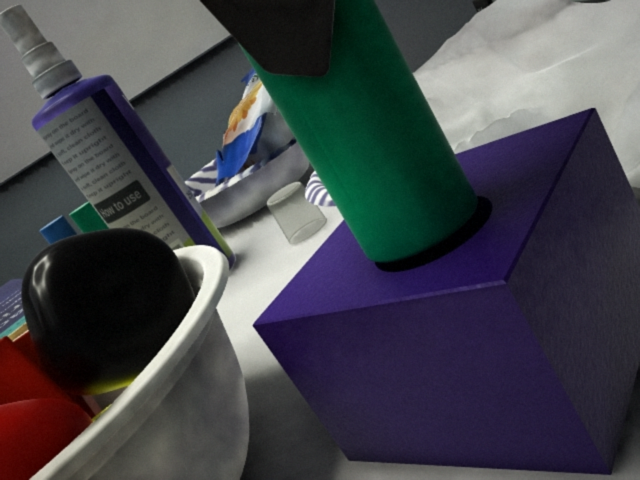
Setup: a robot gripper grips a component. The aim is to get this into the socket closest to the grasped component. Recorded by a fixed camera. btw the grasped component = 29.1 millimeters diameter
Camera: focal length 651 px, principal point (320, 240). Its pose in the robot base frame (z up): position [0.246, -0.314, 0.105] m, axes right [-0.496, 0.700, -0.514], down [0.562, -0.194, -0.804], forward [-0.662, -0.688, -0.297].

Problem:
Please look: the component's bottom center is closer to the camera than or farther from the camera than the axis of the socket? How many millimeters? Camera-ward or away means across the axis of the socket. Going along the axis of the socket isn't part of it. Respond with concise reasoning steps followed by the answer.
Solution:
Bottom at (421, 227), socket at (431, 232)
Gap along the axis ≈ 1.2 mm
Pushed straight in, it lands at (423, 231)
Its miss has a component of 4.8 px farther from the camera
Scale that way ≈ 1.58 px/mm
Offset = 4.8 / 1.58 = 3.0 mm
=> 3.0 mm farther
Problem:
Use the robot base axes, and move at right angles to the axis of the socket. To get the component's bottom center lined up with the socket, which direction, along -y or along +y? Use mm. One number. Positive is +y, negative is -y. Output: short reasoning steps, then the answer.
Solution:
Move right ≈ 1.5 mm, along [-0.60, 0.80, 0.00]
Move farther from the camera ≈ -3.0 mm, along [-0.80, -0.60, 0.00]
y: 1.5 × 0.8 + -3.0 × -0.6 = 3.0 mm
=> 3.0
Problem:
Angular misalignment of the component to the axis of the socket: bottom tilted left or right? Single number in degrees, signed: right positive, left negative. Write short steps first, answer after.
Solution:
Bottom at (421, 227)
30 mm back along its center line: (358, 116)
If it were straight, that would be at (357, 117)
The difference has a component of 1.6 px right
At about 4.58 px/mm, that's 1.6 / 4.58 = 0.3 mm
Its tail end leans asin(0.3 / 30) = 1° that way, so its bottom points left
=> -1
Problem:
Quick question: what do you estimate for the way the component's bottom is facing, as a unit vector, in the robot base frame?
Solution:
[0.01, 0.00, -1.00]
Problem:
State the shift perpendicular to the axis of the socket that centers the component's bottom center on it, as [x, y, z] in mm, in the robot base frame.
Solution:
[1.5, 3.0, 0.0]
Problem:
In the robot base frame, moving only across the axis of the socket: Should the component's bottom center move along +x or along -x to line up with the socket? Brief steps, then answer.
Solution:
Move right ≈ 1.5 mm, along [-0.60, 0.80, 0.00]
Move farther from the camera ≈ -3.0 mm, along [-0.80, -0.60, 0.00]
x: 1.5 × -0.6 + -3.0 × -0.8 = 1.5 mm
=> +x
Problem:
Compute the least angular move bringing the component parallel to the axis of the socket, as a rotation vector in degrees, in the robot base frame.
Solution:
[0, 1, 0]
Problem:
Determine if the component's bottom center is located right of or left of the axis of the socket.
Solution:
left
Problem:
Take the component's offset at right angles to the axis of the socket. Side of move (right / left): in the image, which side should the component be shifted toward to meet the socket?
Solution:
Right
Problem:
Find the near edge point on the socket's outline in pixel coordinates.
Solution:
(445, 255)
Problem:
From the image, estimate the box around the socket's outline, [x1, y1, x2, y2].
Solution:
[374, 196, 491, 272]
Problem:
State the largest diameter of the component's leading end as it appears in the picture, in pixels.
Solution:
125
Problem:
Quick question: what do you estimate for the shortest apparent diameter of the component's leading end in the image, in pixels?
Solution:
43
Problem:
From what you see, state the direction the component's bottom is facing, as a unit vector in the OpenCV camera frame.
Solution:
[0.50, 0.81, 0.29]
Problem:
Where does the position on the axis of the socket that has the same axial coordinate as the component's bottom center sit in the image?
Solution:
(429, 228)
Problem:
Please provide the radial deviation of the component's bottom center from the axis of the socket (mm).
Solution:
3.4
